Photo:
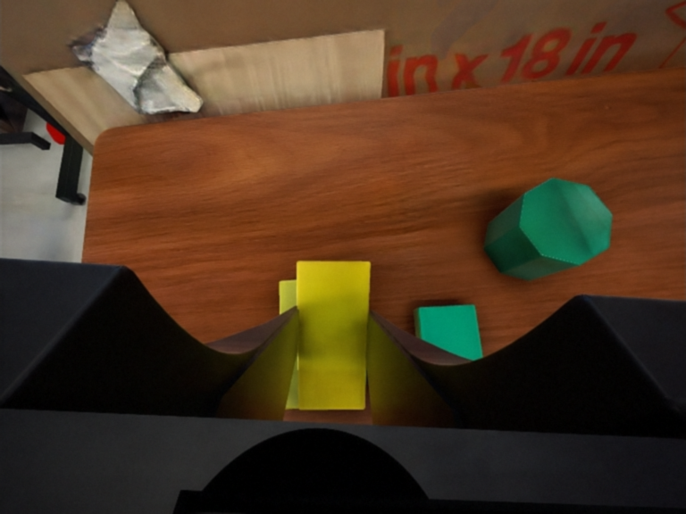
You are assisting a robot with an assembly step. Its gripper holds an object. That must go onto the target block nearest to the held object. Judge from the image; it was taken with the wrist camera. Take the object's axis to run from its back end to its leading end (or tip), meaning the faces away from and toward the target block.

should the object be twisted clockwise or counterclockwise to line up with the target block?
counterclockwise

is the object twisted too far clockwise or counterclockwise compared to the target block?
clockwise

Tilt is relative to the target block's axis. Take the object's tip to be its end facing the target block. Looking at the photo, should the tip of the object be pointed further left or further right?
It should be pointed further right.

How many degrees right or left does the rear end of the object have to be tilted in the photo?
4° left.
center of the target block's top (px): [309, 340]
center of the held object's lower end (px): [333, 337]
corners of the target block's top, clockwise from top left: [278, 279], [336, 275], [343, 407], [279, 410]
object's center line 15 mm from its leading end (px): [333, 338]
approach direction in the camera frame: [0.04, 0.24, 0.97]
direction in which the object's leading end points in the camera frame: [-0.04, 0.25, 0.97]

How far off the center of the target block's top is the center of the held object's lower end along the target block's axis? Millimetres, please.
Can't tell exactly from nearly end-on: probably 0 to 12 mm. A side view would help.
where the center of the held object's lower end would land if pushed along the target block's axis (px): [334, 337]
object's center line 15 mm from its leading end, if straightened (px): [330, 338]
